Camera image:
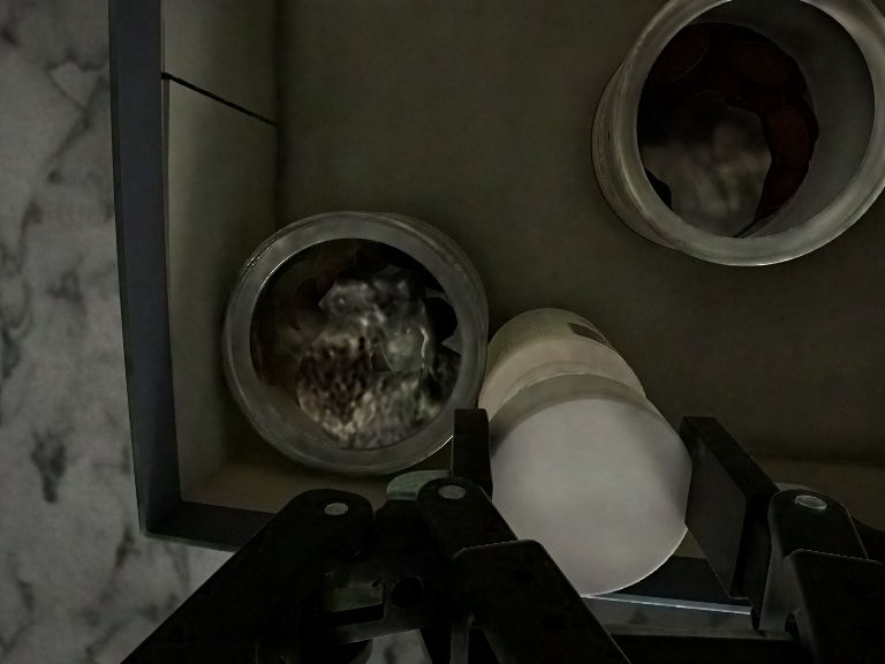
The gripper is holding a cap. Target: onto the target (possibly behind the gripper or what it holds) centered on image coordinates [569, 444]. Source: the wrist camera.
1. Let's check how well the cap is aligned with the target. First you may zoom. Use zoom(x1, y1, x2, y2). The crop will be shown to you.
zoom(350, 314, 700, 664)
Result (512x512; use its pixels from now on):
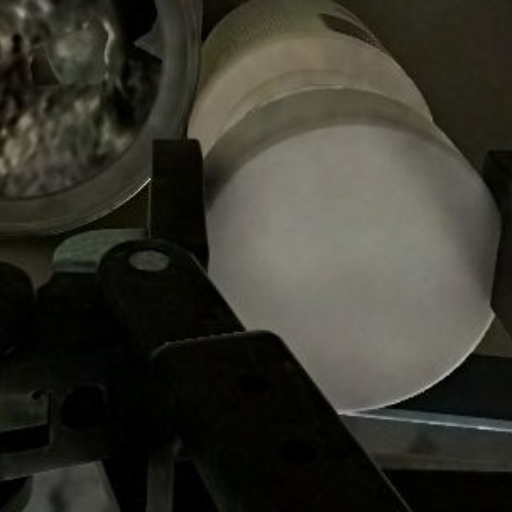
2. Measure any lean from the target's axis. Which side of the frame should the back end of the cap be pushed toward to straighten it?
Left
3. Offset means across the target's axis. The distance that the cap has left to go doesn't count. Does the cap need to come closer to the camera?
No.
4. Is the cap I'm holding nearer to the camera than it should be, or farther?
It's nearer than it should be.
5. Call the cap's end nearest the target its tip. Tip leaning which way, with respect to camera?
Toward the camera.
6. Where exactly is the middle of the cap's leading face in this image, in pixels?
(329, 228)
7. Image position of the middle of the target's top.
(321, 190)
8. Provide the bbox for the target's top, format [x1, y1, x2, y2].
[212, 85, 433, 293]
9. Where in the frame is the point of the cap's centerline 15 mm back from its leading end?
(345, 270)
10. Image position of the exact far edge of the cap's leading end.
(368, 355)
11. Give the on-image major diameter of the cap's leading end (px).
297 px
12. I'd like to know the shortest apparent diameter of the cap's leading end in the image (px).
271 px
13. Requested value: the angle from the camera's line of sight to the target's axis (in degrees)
18.6°
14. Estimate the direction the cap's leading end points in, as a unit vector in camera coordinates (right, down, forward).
[0.01, -0.22, 0.97]
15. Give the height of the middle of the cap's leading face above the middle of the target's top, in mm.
29 mm
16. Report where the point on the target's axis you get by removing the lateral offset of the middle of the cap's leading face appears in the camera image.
(340, 247)
